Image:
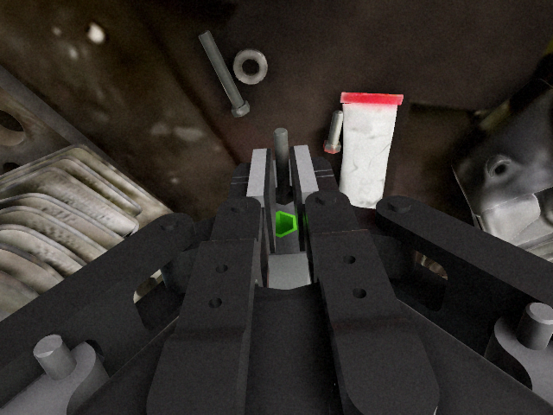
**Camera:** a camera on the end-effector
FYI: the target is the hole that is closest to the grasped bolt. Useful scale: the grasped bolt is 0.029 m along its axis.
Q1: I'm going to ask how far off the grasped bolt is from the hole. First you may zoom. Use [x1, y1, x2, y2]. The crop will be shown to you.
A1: [190, 110, 380, 300]
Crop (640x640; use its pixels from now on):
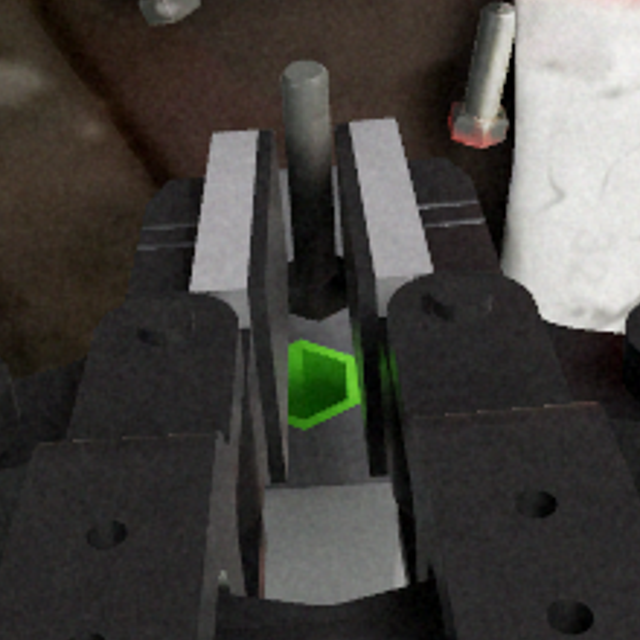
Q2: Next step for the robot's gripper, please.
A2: Swing the grasped bolt's rear end 6° towards the camera, pivoting on its leading end. Shift the grasped bolt 2 mm left and 4 mm away from the camera. Then slide it straight in.
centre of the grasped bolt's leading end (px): [317, 301]
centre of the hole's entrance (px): [303, 383]
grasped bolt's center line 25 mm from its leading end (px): [303, 112]
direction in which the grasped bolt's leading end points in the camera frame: [0.07, 0.79, 0.61]
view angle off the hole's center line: 44°
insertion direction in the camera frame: [0.05, 0.72, 0.69]
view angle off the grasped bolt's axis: 54°
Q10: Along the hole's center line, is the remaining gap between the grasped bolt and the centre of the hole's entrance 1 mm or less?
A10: no
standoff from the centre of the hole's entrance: 18 mm
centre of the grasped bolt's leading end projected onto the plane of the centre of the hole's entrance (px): [323, 403]
